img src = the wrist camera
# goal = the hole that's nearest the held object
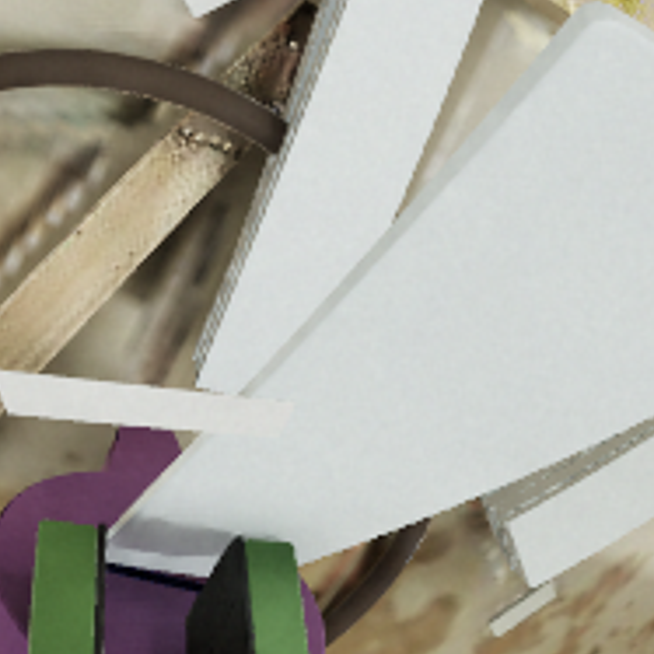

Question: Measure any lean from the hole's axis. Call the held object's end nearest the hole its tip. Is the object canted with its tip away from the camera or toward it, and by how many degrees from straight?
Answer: Tip away from the camera, 39°
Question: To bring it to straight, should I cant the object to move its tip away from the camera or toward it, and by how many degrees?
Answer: Tip toward the camera, 39°
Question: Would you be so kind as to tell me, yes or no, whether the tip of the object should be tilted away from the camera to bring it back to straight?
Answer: No
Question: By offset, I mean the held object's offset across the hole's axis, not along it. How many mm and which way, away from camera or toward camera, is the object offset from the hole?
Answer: 2 mm away from the camera.
